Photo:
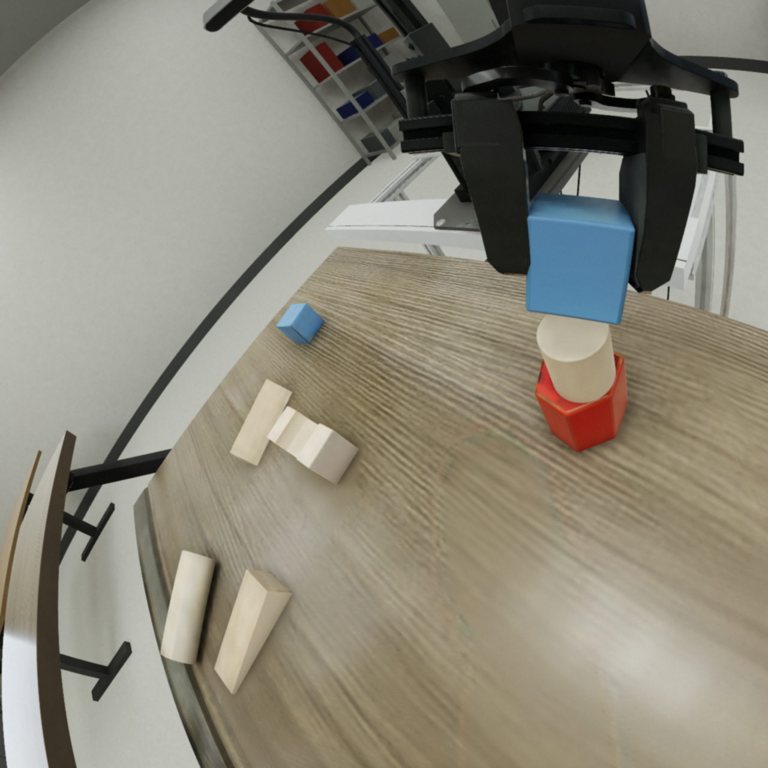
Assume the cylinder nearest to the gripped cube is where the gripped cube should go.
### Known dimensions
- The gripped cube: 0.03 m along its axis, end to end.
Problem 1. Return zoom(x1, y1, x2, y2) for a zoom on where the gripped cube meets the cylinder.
zoom(460, 160, 740, 440)
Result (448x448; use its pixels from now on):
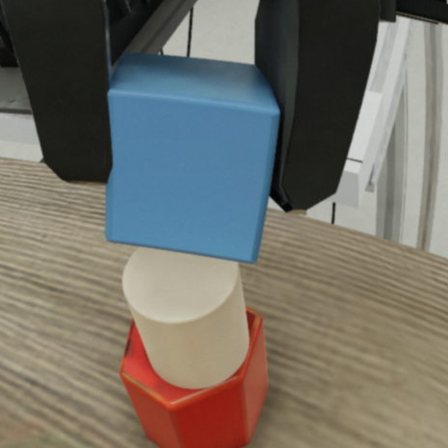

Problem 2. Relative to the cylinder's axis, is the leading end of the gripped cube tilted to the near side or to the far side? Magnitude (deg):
Near side, 13°

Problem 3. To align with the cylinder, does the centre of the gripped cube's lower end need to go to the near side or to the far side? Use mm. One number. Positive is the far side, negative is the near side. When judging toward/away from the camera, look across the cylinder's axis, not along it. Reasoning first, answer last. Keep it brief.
Leading end at (184, 218), cylinder at (179, 271)
Gap along the axis ≈ 22.0 mm
Pushed straight on, it lands at (202, 287)
Its miss has a component of 21.2 px to the near side
Scale that way ≈ 3.32 px/mm
Offset = 21.2 / 3.32 = 6.4 mm
Final answer: 6.4

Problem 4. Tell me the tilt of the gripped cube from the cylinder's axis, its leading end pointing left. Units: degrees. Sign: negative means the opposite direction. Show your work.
Leading end at (184, 218)
20 mm back along its center line: (191, 124)
If it were straight, that would be at (160, 140)
The difference has a component of 35.6 px right
At about 5.26 px/mm, that's 35.6 / 5.26 = 6.8 mm
Its tail end leans asin(6.8 / 20) = 20° that way, so its leading end points left
Final answer: 20

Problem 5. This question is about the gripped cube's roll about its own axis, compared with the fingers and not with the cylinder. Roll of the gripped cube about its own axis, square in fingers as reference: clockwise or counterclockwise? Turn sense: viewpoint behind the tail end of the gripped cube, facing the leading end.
Clockwise

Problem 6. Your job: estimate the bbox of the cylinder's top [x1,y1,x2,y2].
[121, 226, 238, 321]

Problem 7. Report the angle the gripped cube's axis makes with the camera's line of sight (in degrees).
62°

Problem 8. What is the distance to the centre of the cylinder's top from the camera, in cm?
14.8 cm

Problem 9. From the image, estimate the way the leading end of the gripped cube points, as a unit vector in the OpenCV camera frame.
[0.18, 0.74, 0.64]

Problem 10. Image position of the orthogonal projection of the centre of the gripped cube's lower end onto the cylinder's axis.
(158, 203)
